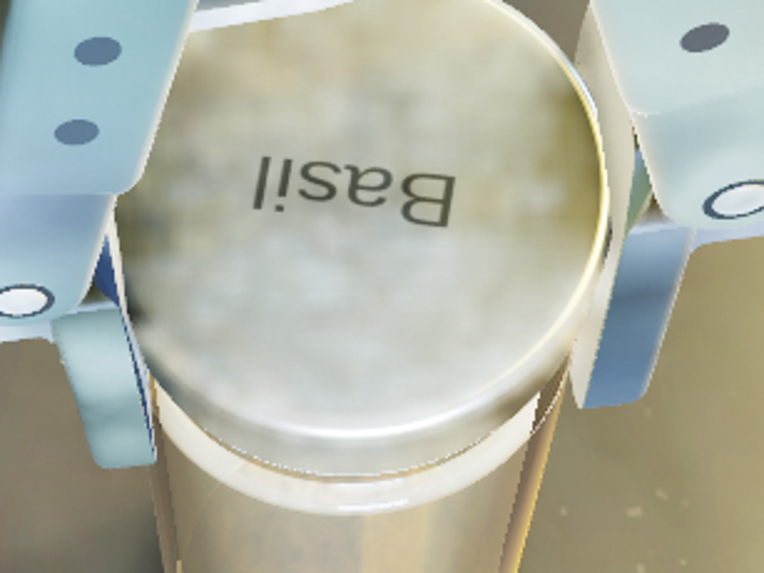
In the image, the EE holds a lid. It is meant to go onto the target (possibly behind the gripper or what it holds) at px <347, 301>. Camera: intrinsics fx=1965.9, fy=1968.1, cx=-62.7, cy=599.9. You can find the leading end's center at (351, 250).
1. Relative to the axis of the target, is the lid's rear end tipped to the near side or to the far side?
Near side
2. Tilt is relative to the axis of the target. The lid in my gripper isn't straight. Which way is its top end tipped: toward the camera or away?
Toward the camera.
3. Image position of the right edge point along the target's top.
(576, 304)
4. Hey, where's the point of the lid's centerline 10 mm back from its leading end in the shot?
(352, 209)
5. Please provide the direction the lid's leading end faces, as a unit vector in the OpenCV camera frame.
[0.20, 0.20, 0.96]
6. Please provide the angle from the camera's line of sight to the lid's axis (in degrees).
21.2
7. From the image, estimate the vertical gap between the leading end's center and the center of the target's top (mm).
8.8
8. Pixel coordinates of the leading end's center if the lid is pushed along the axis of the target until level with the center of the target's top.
(349, 298)
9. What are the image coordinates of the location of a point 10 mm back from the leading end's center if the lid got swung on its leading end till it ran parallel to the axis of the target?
(354, 191)
